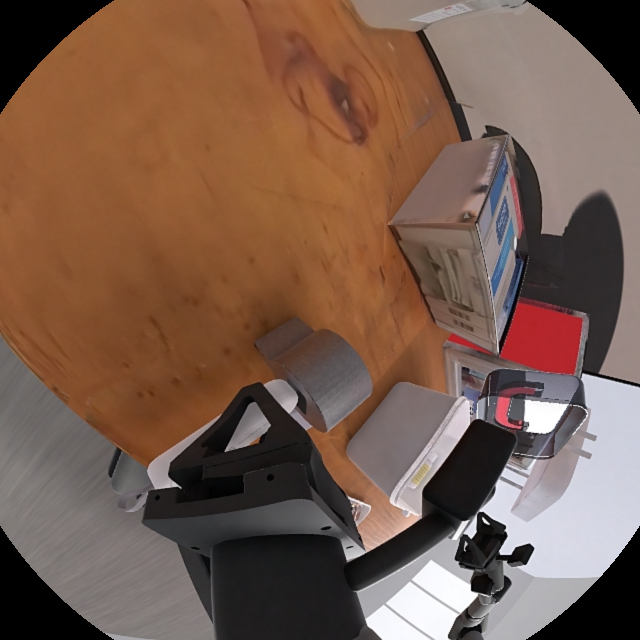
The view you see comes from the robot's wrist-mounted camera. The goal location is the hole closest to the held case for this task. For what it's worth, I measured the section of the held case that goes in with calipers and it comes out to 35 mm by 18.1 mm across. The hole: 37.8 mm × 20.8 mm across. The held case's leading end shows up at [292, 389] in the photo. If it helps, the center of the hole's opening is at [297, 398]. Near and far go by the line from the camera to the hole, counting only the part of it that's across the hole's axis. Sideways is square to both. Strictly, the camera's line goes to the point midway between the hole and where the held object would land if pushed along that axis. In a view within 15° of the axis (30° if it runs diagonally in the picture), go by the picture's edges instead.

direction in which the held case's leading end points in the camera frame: [0.74, -0.49, 0.46]
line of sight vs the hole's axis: 77.7°
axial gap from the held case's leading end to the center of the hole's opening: 0.1 mm
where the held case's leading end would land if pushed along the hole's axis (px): [292, 389]
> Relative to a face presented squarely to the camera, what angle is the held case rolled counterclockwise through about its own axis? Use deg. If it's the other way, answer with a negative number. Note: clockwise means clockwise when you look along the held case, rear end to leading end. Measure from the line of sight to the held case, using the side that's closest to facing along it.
20.8
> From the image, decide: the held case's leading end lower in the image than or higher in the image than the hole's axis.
higher
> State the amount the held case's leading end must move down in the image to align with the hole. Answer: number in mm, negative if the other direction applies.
6.9
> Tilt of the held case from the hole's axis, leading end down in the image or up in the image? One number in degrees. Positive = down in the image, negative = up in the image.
-1.3
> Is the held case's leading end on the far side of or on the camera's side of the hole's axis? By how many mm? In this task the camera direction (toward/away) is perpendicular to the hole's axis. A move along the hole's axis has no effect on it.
Hard to tell from this view: somewhere between 15.0 mm to the camera's side and 1.0 mm to the camera's side. A closer look or another angle would help.
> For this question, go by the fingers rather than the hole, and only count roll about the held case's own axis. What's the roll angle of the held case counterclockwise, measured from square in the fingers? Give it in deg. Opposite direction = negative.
-29.5
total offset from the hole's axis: 8.3 mm
